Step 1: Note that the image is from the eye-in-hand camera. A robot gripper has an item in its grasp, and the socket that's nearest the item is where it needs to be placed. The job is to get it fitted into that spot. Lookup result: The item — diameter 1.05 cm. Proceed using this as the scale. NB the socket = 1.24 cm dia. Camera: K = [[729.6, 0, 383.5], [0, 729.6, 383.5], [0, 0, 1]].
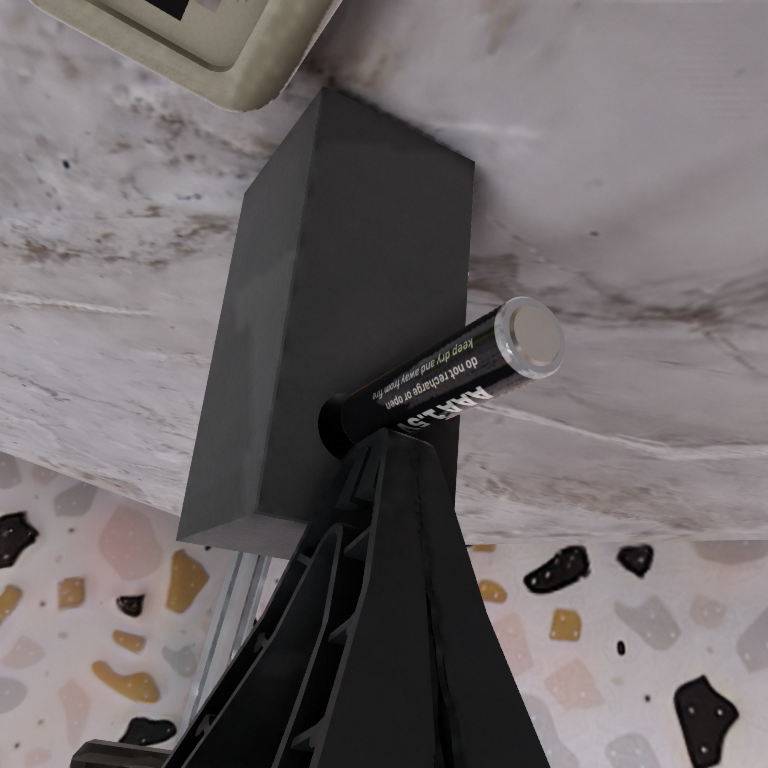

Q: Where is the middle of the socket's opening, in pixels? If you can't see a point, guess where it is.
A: (350, 427)

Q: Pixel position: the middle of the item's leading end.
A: (363, 422)

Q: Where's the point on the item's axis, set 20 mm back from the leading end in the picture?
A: (426, 390)

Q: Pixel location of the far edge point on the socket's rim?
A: (377, 414)

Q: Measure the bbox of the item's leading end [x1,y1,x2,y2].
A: [337, 394, 388, 450]

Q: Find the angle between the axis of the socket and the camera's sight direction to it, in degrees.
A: 31°

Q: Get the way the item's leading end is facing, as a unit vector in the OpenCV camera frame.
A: [-0.50, 0.29, 0.82]

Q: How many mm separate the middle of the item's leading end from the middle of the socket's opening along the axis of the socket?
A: 1.8 mm

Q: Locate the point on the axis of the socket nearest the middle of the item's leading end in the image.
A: (355, 425)

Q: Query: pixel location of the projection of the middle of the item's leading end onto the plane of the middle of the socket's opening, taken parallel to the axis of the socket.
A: (358, 424)

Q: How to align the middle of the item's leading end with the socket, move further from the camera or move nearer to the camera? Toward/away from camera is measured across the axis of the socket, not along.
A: nearer

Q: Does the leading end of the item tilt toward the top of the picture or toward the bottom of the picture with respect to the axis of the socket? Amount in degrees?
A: down, 1°

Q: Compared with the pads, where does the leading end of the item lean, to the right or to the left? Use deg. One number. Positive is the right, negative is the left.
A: -1
